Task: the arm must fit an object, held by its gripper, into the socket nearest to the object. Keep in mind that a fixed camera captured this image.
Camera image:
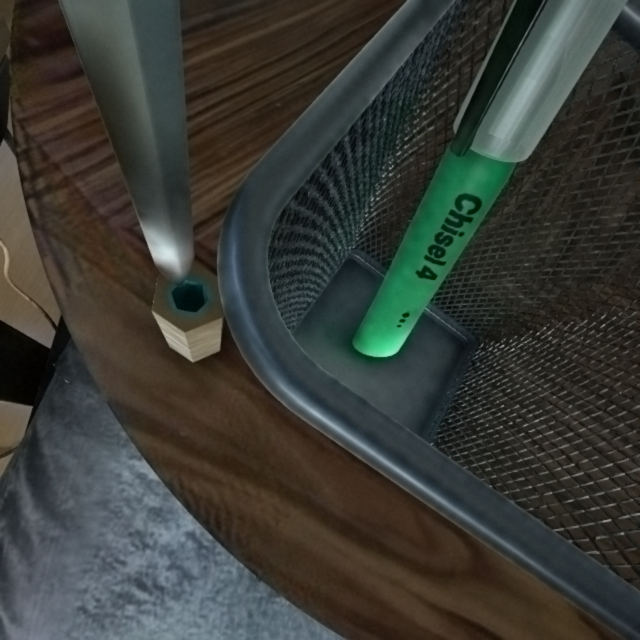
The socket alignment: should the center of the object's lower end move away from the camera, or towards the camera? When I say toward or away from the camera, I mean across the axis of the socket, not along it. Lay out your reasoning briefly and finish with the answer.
Leading end at x=178, y=283, socket at x=190, y=296
Gap along the axis ≈ 2.2 mm
Pushed straight in, it lands at x=179, y=286
Its miss has a component of 10.9 px away from the camera
Scale that way ≈ 3.56 px/mm
Offset = 10.9 / 3.56 = 3.1 mm
=> towards

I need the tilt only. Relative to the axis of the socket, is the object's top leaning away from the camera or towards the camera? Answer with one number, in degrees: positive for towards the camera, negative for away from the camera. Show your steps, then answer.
Leading end at x=178, y=283
50 mm back along its center line: x=157, y=183
If it were straight, that would be at x=148, y=152
The difference has a component of 30.5 px towards the camera
At about 6.3 px/mm, that's 30.5 / 6.3 = 4.8 mm
Its top leans asin(4.8 / 50) = 6° that way, so its leading end points away from the camera
=> 6

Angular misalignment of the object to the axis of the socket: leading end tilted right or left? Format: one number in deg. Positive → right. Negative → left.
0
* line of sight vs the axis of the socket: 20 deg
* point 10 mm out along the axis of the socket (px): x=187, y=282
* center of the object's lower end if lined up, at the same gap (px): x=189, y=293
